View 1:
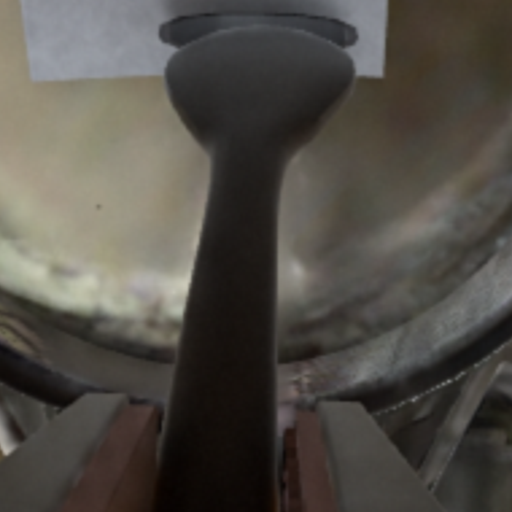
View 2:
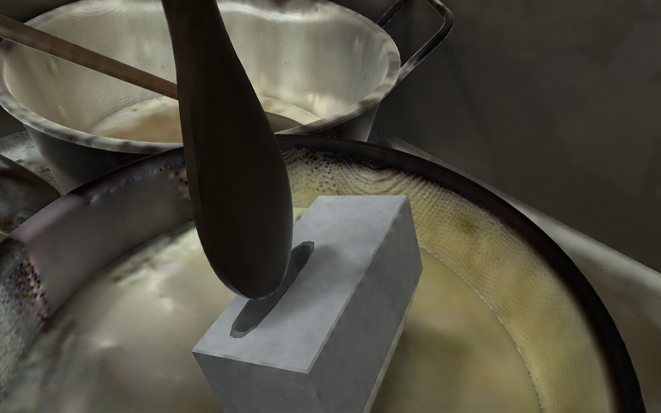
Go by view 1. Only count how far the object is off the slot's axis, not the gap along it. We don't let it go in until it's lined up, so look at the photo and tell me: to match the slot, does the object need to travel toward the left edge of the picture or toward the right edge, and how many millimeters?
Toward the left edge, 1.6 mm
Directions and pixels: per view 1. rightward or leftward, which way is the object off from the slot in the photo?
rightward
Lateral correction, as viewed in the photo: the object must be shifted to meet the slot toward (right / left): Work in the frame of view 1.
Left
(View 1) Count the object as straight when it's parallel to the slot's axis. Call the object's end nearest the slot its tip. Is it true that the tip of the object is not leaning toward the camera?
Yes
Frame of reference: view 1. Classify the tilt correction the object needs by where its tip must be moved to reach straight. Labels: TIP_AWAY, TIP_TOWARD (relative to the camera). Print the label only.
TIP_TOWARD
